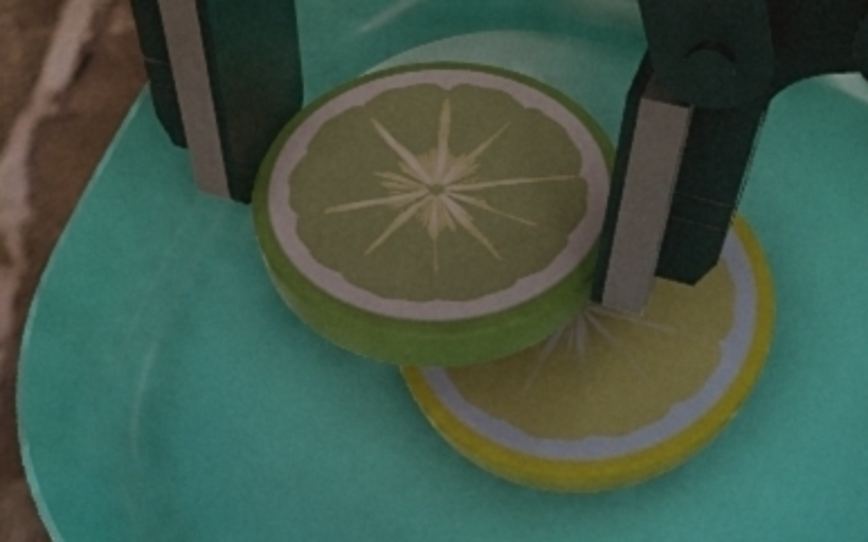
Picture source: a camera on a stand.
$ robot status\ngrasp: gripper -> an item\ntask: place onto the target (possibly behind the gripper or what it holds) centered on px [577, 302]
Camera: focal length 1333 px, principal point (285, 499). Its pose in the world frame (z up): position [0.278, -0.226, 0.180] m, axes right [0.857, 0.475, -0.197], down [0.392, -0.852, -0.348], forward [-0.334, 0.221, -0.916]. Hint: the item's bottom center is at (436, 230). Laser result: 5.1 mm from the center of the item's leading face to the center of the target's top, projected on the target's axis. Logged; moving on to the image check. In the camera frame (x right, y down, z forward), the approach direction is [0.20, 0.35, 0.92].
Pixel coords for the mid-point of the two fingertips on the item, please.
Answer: (437, 184)
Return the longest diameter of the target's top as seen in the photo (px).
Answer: 386
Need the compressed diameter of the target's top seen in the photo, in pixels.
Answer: 332
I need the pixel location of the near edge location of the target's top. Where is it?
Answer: (597, 477)
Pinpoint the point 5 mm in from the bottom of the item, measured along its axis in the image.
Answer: (436, 205)
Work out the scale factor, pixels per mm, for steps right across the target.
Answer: 7.4
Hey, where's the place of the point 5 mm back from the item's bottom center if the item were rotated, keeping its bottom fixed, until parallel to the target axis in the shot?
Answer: (432, 211)
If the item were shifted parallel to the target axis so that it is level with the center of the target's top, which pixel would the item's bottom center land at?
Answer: (439, 249)
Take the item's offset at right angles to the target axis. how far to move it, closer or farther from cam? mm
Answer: closer, 11.0 mm
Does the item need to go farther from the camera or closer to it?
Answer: Closer to the camera, by 11.0 mm.
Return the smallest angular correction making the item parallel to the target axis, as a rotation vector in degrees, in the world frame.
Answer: [12, 0, 0]
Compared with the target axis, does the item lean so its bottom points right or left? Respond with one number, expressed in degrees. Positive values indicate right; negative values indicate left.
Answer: -6
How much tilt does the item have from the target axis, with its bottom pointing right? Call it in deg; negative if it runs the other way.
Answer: -6
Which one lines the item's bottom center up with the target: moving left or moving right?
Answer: right
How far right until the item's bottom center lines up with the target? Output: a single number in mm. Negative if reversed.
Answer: +18.4
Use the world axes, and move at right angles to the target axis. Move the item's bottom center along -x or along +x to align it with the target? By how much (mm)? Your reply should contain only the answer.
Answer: 21.4 mm +x
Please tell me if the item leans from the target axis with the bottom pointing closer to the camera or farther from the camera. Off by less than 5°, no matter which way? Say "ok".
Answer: closer
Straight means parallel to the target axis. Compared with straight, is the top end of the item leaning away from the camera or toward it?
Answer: Away
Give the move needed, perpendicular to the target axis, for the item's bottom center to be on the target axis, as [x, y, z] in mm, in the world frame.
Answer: [21.4, -0.3, 0.0]
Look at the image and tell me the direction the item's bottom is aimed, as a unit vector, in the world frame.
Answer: [0.00, -0.21, -0.98]
